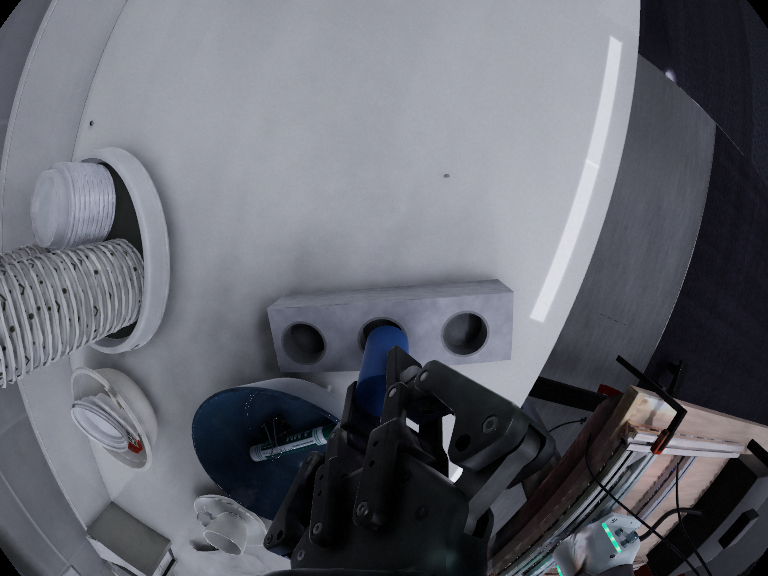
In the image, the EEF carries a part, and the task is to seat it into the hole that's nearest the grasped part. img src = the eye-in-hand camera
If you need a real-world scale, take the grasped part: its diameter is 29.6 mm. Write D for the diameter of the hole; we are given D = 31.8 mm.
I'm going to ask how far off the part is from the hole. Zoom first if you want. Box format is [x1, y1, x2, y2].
[300, 300, 440, 440]
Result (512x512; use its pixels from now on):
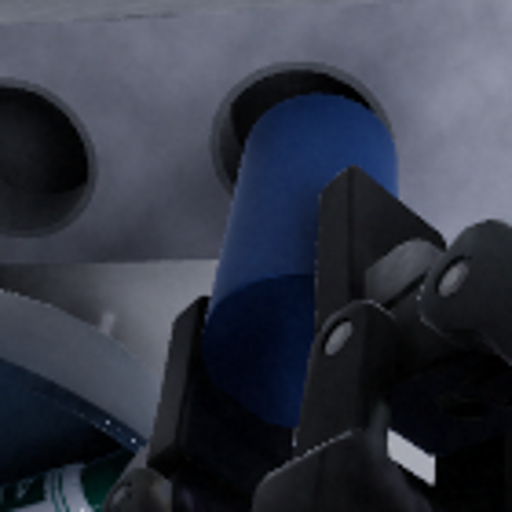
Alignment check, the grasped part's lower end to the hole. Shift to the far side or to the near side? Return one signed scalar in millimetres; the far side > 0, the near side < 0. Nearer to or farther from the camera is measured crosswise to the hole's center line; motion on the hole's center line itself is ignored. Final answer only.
-1.7
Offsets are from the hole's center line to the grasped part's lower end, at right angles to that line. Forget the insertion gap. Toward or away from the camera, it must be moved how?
Toward the camera
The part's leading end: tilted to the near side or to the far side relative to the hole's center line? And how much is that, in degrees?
4.8 deg to the near side
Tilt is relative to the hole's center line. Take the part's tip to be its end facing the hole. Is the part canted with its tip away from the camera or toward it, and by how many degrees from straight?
Tip toward the camera, 4.8°
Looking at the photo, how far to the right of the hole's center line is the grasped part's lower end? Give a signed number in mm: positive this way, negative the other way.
4.0
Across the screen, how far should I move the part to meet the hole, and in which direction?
4.0 mm to the left
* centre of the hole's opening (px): [301, 147]
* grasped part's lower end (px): [320, 161]
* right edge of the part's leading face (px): [396, 172]
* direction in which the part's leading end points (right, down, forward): [0.06, -0.32, 0.95]
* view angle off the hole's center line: 23.6 deg
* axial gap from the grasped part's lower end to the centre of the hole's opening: 1.3 mm
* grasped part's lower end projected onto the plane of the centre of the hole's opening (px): [320, 159]
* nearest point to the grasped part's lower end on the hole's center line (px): [301, 150]
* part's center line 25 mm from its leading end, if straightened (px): [312, 220]
